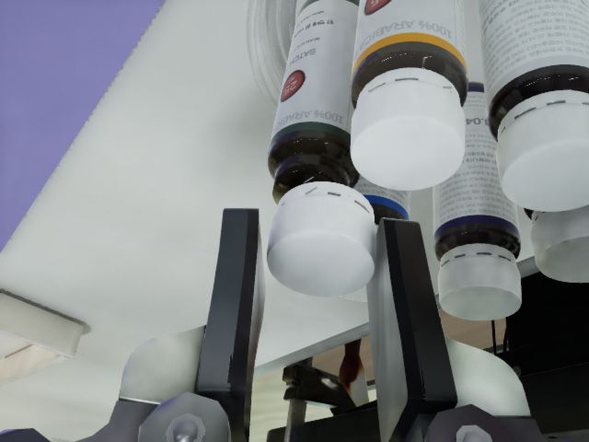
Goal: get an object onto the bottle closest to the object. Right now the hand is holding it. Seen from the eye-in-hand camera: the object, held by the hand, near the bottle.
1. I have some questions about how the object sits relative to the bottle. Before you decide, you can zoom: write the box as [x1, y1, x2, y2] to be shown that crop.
[210, 80, 460, 330]
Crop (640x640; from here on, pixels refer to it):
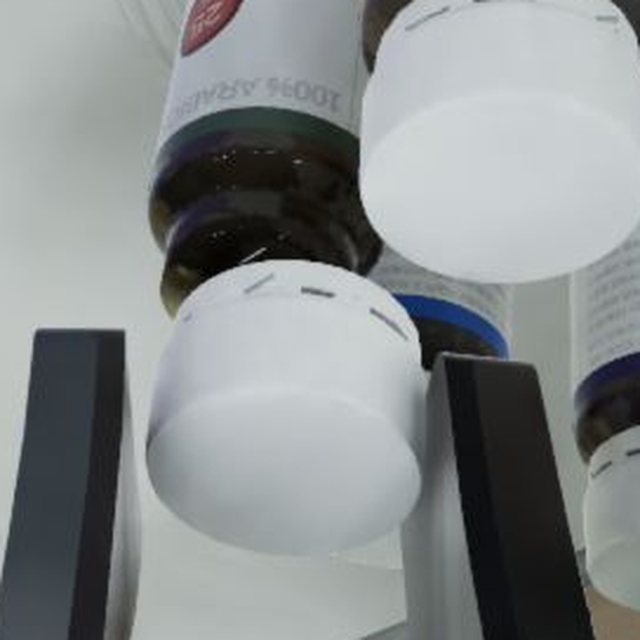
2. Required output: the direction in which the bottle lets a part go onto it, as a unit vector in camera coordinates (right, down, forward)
[0.13, -0.82, 0.56]
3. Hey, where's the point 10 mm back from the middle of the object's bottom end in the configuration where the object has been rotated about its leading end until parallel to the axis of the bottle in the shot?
(281, 453)
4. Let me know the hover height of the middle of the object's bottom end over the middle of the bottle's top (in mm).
13 mm
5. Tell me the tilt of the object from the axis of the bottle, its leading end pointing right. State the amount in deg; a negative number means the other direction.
-1
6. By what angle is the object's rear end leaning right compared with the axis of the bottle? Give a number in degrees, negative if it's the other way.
1
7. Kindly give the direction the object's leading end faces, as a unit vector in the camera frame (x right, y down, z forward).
[0.11, -0.74, 0.66]
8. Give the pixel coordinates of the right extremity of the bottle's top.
(351, 315)
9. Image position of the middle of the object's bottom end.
(294, 349)
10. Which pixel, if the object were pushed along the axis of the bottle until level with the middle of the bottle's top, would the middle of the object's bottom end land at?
(309, 232)
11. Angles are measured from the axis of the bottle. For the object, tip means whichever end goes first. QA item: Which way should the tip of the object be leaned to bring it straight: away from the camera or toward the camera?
The tip should be leaned 8° toward the camera.
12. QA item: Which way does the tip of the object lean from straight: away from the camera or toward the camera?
The tip leans 8° away from the camera.
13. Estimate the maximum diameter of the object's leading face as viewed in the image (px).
250 px
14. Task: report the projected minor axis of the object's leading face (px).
169 px
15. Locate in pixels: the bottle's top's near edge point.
(262, 241)
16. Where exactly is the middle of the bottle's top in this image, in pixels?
(255, 302)
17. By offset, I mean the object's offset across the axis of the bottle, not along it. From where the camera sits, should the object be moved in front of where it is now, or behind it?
behind
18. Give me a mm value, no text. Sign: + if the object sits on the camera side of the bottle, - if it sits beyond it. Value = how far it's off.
11
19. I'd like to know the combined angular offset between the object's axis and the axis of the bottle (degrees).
8°
